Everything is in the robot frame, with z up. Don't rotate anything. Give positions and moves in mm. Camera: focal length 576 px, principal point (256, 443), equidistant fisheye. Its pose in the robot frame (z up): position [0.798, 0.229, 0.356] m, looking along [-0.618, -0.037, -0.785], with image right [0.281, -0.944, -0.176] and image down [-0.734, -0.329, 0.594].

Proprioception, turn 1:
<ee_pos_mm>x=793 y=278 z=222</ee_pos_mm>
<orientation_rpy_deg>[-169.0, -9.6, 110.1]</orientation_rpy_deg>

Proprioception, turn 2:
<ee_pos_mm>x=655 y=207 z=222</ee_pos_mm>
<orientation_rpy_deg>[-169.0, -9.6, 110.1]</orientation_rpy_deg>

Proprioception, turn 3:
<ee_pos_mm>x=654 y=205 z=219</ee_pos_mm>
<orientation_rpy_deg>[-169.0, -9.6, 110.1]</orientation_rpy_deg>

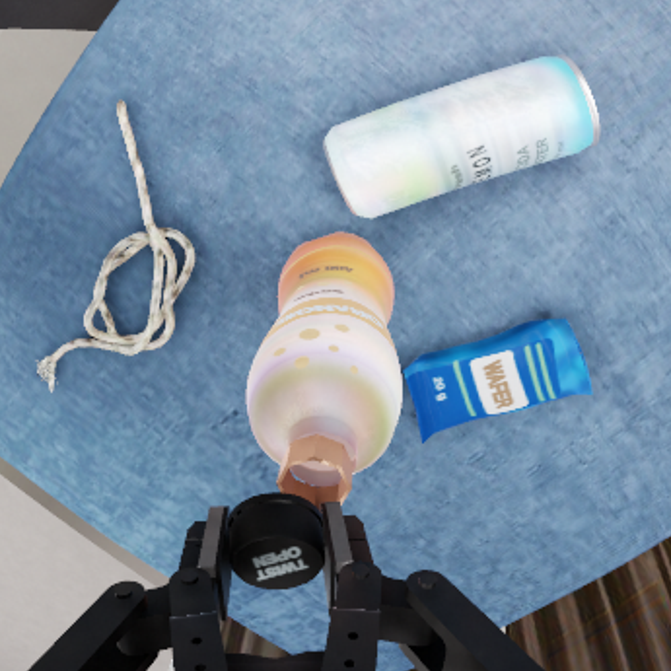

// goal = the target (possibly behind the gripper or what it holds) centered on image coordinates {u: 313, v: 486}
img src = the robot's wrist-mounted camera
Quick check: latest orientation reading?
[-169.0, -9.6, 110.1]

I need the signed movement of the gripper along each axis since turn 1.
x=-139 y=-73 z=-3
